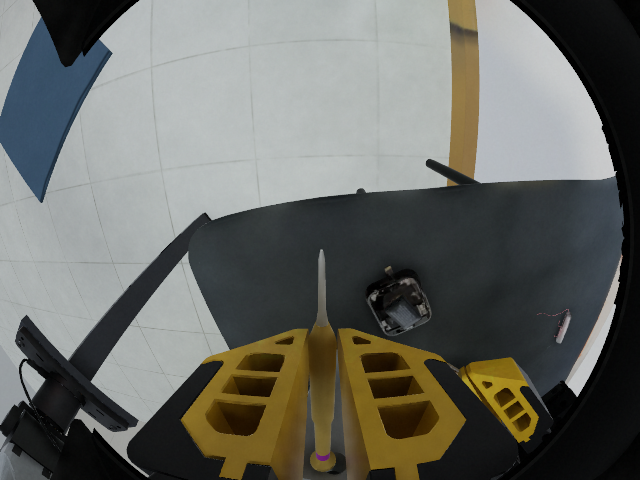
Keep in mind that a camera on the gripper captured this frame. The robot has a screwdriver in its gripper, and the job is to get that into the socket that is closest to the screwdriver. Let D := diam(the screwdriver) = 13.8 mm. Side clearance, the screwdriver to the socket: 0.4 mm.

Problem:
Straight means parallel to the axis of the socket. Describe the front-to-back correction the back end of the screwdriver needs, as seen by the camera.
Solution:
Leaning toward the camera
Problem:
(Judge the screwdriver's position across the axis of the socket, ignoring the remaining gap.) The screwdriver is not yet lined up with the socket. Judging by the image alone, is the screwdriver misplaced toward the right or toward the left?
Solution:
Toward the left
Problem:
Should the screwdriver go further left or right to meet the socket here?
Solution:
right
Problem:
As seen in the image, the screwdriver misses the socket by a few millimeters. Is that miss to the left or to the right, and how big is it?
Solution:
To the left, 6 mm
